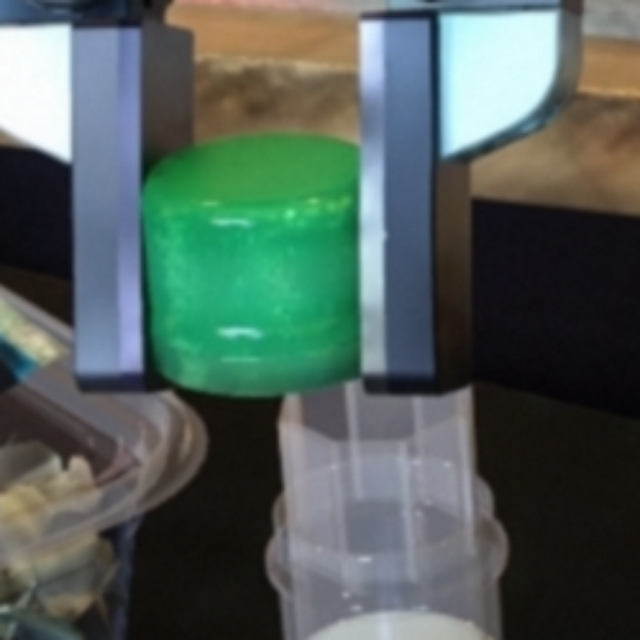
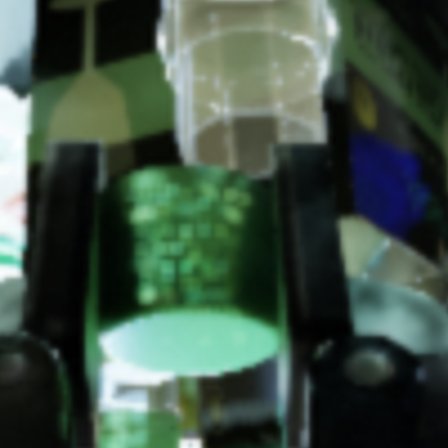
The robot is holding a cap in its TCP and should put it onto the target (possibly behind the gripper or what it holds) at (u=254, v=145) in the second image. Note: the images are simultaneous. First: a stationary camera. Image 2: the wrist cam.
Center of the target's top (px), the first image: [376, 403]
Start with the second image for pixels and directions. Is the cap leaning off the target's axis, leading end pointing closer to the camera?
No
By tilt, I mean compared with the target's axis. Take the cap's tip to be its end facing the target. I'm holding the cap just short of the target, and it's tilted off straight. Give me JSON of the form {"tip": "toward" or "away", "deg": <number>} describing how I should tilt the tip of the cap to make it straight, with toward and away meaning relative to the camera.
{"tip": "toward", "deg": 4}
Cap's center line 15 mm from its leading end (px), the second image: [188, 311]
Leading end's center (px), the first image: [273, 350]
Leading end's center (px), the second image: [185, 210]
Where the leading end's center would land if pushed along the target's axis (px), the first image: [280, 418]
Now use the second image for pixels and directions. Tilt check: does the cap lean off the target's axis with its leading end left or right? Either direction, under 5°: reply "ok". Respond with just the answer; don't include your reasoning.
ok
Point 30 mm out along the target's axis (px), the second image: [266, 356]
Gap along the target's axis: 8 mm
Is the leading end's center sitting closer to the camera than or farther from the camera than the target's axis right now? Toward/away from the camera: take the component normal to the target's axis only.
Farther
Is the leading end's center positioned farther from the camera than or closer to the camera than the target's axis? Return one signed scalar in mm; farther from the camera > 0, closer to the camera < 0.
4
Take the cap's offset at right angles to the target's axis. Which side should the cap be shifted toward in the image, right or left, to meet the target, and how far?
Right, 10 mm
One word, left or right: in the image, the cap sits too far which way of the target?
left
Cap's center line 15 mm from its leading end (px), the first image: [264, 212]
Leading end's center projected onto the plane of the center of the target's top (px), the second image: [183, 159]
